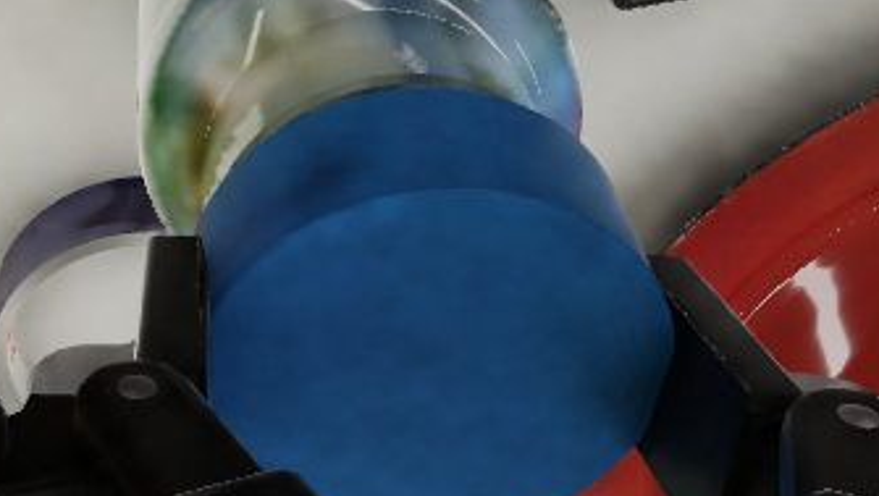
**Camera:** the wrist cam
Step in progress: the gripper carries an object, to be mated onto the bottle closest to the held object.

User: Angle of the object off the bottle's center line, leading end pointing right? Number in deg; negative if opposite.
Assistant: +3
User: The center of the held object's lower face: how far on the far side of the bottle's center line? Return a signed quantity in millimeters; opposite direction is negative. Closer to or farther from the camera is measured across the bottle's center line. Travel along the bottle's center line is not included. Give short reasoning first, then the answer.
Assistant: Leading end at (402, 276), bottle at (390, 240)
Gap along the axis ≈ 7.0 mm
Pushed straight on, it lands at (394, 248)
Its miss has a component of 8.3 px farther from the camera
Scale that way ≈ 5.76 px/mm
Offset = 8.3 / 5.76 = 1.4 mm
Answer: +1.4
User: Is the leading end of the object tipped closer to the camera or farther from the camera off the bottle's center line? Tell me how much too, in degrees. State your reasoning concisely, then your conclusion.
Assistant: If it were straight, the object would be seen about 37° from end-on
It's seen about 40° from end-on
Its rear end leans 40 - 37 = 3° farther from the camera, so its leading end points closer to the camera
Answer: closer, 3°
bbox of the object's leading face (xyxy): [187, 87, 623, 429]
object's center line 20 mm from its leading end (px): (425, 376)
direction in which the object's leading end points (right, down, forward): [0.01, -0.60, 0.80]
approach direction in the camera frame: [-0.02, -0.55, 0.84]
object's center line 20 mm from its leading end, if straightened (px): (430, 369)
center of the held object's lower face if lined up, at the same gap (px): (398, 268)
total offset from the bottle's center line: 1.5 mm
